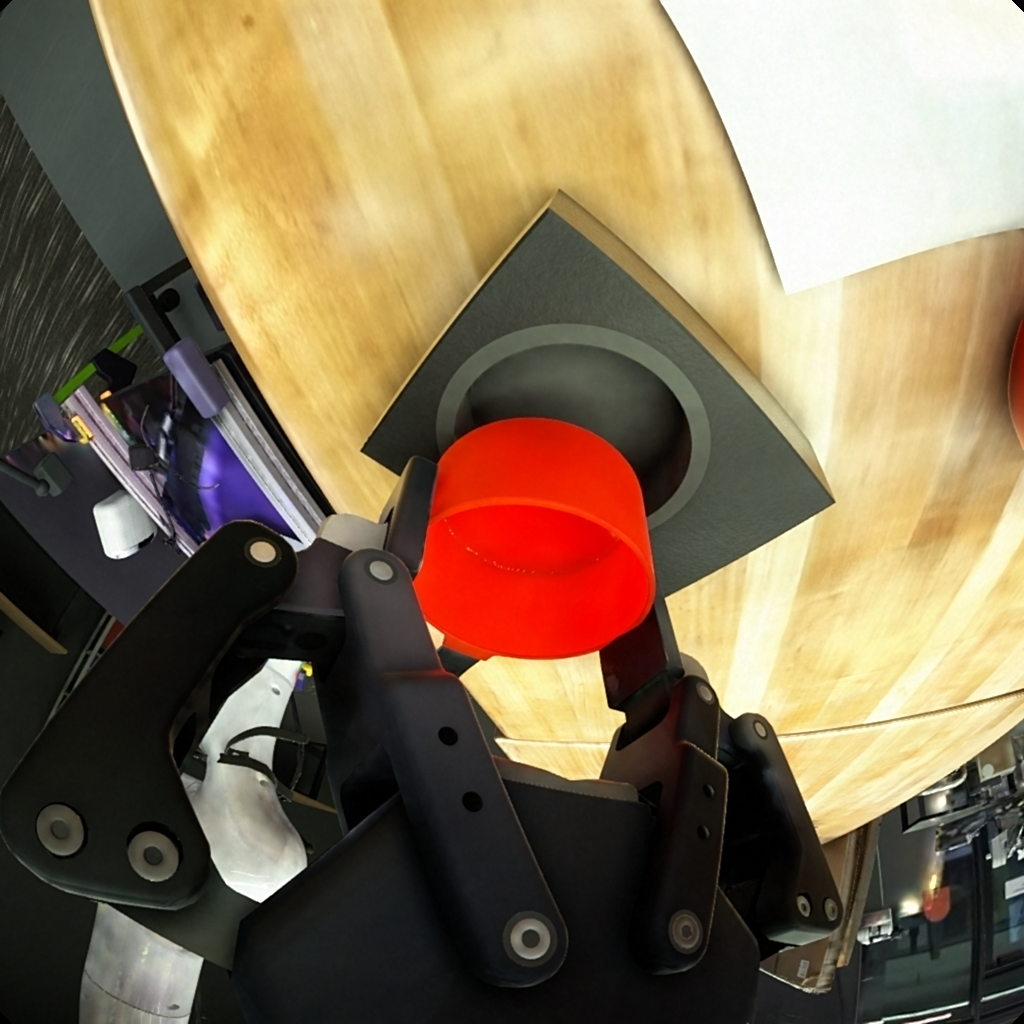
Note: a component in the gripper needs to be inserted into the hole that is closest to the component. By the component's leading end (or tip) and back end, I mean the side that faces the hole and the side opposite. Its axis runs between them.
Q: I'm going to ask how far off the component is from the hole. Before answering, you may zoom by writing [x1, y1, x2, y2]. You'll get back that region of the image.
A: [360, 230, 790, 660]
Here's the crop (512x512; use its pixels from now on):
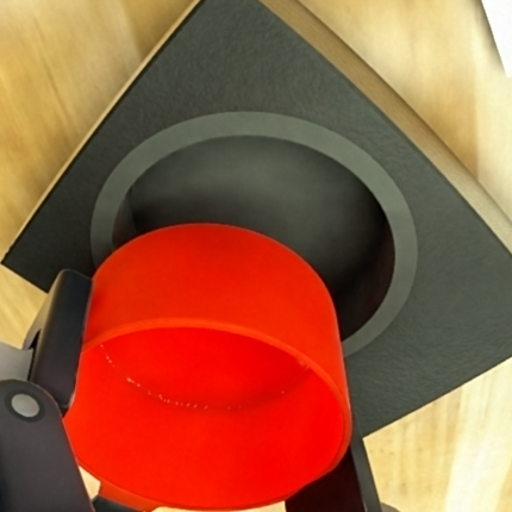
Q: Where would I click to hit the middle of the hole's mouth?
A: (251, 265)
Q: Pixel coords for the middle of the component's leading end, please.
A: (209, 326)
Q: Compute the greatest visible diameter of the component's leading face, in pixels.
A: 247 px
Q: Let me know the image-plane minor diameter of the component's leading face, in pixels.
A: 185 px
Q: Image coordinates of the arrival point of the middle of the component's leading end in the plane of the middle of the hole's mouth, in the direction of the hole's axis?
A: (212, 309)
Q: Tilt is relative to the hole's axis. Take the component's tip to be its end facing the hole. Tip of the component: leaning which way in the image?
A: Left
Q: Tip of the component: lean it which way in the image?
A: Right
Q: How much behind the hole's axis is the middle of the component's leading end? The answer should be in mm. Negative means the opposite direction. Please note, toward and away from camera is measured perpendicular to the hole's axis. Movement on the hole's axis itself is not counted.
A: 16
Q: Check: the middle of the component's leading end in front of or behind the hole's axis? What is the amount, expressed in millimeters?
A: Behind, 16 mm
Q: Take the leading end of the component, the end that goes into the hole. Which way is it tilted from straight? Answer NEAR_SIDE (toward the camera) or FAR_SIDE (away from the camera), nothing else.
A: FAR_SIDE
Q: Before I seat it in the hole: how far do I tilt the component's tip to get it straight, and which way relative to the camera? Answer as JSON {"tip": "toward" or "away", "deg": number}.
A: {"tip": "toward", "deg": 2}
